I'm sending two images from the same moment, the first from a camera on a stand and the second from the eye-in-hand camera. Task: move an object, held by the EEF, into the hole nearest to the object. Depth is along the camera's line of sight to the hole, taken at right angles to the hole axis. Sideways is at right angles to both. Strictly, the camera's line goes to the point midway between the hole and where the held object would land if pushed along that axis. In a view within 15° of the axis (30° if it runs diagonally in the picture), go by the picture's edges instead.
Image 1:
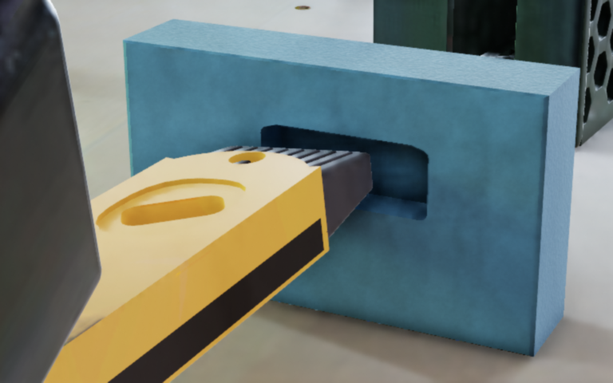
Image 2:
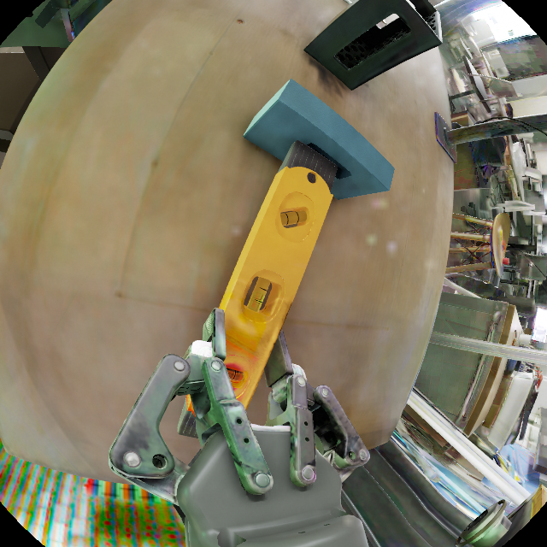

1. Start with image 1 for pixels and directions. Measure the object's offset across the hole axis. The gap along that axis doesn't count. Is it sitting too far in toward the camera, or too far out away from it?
Too far out away from it
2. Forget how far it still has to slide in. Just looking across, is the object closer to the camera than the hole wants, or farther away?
farther away
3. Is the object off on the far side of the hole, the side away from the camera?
Yes
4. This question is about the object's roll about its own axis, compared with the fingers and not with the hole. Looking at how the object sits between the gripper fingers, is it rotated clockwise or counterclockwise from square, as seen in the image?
Counterclockwise
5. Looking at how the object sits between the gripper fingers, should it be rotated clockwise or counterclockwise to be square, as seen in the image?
Clockwise
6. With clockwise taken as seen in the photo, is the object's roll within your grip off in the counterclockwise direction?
Yes
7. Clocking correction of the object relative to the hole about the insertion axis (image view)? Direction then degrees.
CW 6.0 deg
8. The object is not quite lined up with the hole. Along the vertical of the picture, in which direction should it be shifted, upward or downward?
Downward
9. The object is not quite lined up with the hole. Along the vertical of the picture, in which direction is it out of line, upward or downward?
Upward
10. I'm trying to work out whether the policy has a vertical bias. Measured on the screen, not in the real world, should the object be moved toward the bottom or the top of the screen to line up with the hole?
Bottom
